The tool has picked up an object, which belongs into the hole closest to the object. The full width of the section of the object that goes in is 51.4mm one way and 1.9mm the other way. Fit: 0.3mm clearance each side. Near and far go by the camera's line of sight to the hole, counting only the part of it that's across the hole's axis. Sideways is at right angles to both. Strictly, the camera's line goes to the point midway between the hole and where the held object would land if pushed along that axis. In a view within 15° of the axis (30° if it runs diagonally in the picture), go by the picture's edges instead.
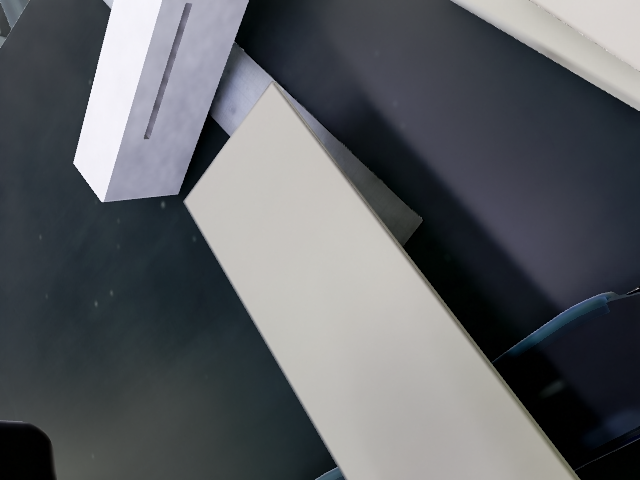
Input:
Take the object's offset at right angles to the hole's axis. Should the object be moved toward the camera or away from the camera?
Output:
toward the camera
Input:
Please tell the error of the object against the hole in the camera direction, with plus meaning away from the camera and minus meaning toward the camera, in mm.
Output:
+3 mm
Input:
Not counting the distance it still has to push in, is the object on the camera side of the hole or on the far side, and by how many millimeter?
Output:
On the far side, 3 mm.
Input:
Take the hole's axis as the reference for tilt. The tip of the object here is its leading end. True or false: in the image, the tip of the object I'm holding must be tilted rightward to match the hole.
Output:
False
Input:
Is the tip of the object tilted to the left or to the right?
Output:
The tip is tilted to the right.
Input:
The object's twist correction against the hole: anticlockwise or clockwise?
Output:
The twist correction is anticlockwise.
